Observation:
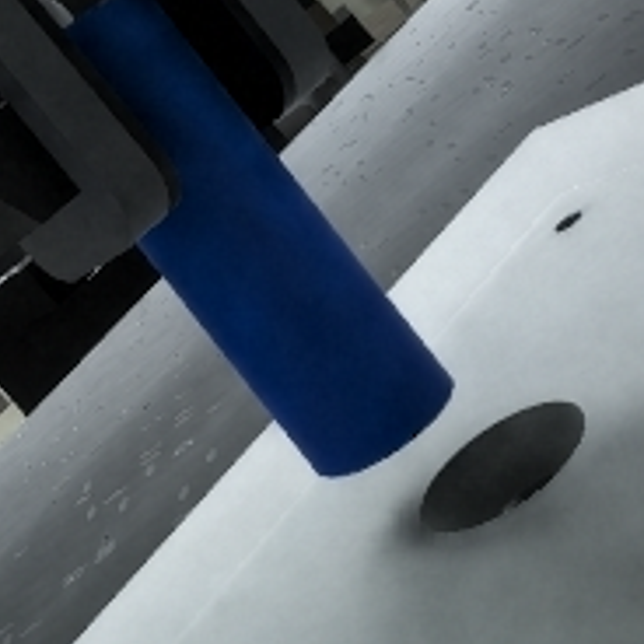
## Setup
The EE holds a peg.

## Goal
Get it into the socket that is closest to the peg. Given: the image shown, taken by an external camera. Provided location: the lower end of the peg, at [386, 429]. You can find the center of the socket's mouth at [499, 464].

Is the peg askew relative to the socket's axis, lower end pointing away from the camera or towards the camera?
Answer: Towards
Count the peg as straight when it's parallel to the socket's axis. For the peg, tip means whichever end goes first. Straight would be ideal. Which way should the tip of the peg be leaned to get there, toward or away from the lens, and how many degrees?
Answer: Away from the lens, 3°
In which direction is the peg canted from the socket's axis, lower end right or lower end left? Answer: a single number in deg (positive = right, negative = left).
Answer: -3
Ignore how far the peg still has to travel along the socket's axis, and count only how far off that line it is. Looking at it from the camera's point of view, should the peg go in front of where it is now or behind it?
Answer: front
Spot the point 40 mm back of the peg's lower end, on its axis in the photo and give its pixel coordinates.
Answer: [130, 103]
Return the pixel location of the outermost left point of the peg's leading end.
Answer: [319, 476]
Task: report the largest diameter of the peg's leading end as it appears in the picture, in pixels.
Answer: 166 px
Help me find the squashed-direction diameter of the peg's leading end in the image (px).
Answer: 48 px
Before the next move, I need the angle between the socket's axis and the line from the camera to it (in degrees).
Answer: 67°
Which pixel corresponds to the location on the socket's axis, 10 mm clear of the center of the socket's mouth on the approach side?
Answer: [427, 382]
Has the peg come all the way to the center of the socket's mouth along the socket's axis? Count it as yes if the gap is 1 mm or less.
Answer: No
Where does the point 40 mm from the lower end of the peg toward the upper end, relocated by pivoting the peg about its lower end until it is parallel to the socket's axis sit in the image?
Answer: [113, 117]
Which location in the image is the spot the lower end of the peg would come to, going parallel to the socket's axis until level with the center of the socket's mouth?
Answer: [432, 482]
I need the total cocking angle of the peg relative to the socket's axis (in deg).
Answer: 4°
